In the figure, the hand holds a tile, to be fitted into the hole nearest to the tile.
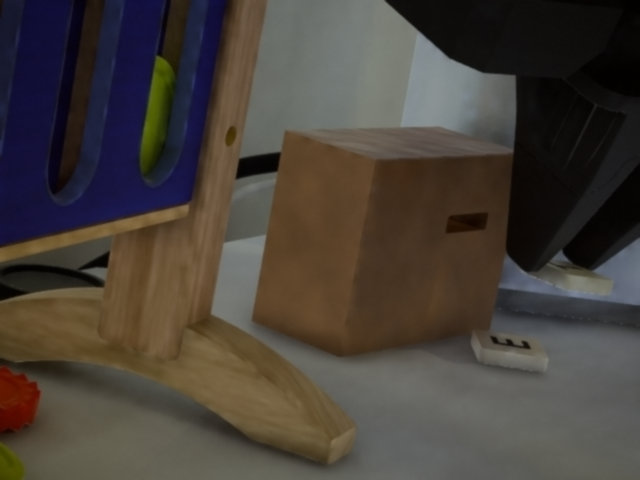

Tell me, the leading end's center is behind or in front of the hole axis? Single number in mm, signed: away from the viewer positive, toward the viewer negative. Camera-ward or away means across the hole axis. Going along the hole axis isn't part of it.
3.5
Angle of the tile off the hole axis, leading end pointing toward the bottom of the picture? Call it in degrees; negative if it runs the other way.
-2
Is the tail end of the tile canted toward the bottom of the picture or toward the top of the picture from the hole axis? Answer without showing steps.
down
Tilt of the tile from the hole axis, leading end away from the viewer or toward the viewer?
away
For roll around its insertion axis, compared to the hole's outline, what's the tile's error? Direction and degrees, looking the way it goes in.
Clockwise 6°
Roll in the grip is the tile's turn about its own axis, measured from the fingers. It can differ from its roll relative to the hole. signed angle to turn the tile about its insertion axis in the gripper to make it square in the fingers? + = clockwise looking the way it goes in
-7°
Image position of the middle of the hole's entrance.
(467, 222)
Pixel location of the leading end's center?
(540, 265)
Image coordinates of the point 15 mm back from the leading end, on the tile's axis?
(579, 281)
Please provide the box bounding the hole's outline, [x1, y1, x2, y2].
[445, 212, 488, 233]
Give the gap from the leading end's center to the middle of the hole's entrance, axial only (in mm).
24.8 mm
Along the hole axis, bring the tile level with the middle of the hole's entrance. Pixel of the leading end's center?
(468, 240)
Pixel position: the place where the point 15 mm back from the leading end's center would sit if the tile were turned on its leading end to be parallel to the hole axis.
(586, 280)
